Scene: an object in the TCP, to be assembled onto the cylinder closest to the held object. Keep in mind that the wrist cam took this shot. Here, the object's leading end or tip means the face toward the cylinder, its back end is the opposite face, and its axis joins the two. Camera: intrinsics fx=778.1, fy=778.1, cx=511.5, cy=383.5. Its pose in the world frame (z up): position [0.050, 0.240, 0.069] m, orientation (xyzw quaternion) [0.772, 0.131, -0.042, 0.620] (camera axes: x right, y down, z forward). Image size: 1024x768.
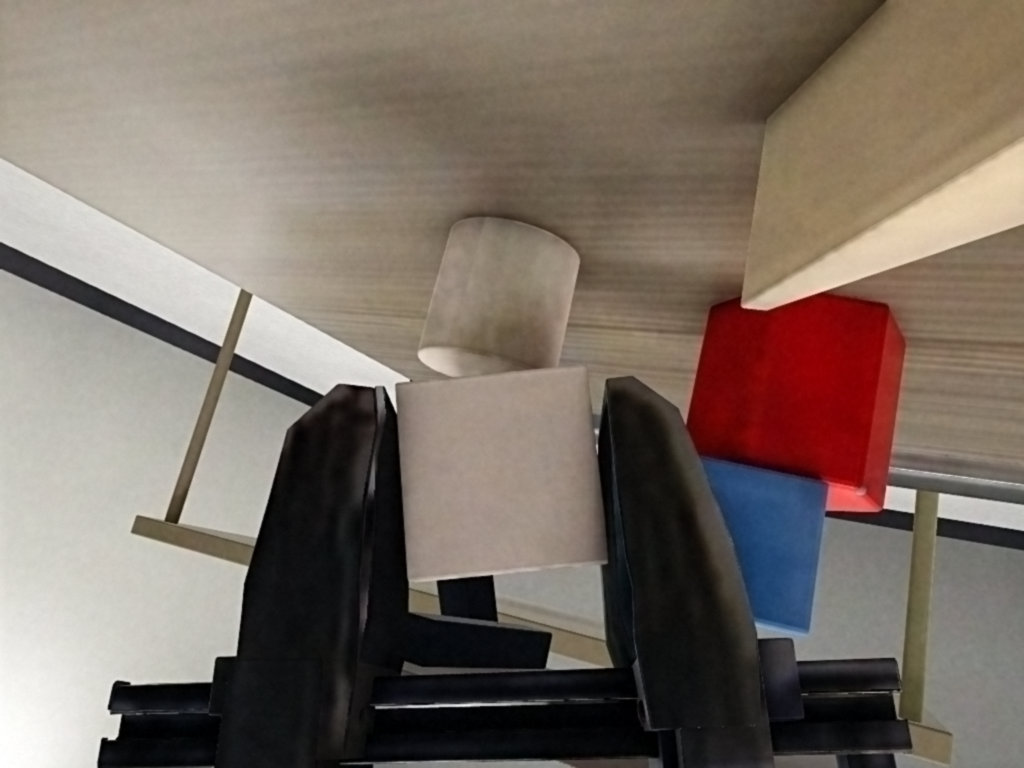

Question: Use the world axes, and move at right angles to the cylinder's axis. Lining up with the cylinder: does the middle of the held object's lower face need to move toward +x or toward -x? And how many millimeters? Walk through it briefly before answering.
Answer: Move to the right ≈ -4.8 mm, along [1.00, 0.08, 0.00]
Move away from the viewer ≈ 20.6 mm, along [0.08, -1.00, 0.00]
x: -4.8 × 1.0 + 20.6 × 0.08 = -3.2 mm
Answer: -x, 3.2 mm
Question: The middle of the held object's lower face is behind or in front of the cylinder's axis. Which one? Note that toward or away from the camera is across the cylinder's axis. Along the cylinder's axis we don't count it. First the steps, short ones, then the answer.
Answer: Leading end at [499, 411], cylinder at [484, 372]
Gap along the axis ≈ 11.6 mm
Pushed straight on, it lands at [513, 353]
Its miss has a component of 25.1 px toward the viewer
Scale that way ≈ 1.22 px/mm
Offset = 25.1 / 1.22 = 20.6 mm
Answer: In front
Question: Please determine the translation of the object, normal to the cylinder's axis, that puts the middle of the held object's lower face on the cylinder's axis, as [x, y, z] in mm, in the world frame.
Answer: [-3.2, -20.9, 0.0]
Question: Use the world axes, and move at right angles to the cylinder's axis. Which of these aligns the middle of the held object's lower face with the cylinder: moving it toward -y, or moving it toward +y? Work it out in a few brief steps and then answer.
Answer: Move to the right ≈ -4.8 mm, along [1.00, 0.08, 0.00]
Move away from the viewer ≈ 20.6 mm, along [0.08, -1.00, 0.00]
y: -4.8 × 0.08 + 20.6 × -1.0 = -21.0 mm
Answer: -y
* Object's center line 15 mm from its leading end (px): [507, 492]
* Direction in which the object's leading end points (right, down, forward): [-0.09, -0.97, 0.22]
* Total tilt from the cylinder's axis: 18°
